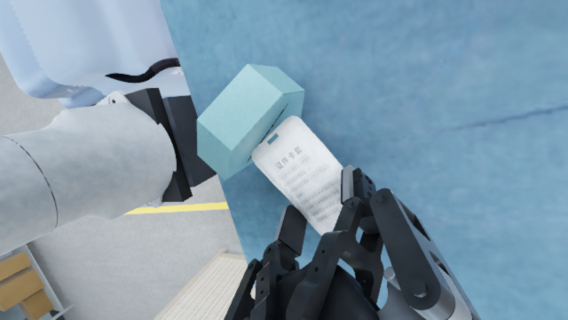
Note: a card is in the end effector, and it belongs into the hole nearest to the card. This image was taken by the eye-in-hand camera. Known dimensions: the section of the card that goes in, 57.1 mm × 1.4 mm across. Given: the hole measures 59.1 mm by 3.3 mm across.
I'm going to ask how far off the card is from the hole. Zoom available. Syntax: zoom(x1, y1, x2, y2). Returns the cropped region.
zoom(220, 90, 400, 270)
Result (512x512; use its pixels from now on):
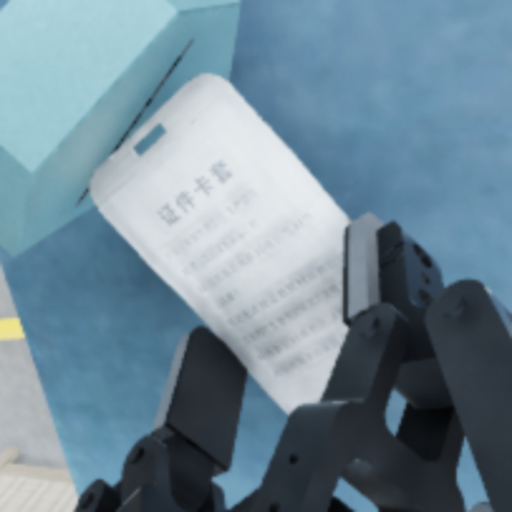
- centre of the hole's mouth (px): [129, 129]
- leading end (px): [138, 128]
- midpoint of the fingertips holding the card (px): [291, 305]
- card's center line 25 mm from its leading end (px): [200, 196]
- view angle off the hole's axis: 78°
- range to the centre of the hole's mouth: 19.6 cm
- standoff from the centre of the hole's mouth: 0.38 cm
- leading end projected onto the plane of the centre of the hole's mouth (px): [127, 119]
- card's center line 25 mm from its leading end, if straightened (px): [207, 188]

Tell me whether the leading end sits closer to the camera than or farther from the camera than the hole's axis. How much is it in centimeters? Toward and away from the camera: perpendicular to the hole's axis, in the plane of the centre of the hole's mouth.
Unclear from this view: probably between 1.30 cm closer and 0.10 cm farther. I'd look again from closer, or from another side.

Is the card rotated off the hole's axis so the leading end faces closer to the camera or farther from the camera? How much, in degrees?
9° closer

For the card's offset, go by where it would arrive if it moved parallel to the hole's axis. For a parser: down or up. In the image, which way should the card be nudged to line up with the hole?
down

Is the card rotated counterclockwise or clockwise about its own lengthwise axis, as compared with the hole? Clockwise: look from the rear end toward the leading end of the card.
counterclockwise

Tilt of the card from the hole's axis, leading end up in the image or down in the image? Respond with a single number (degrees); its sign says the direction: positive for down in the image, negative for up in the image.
-6
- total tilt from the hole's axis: 11°
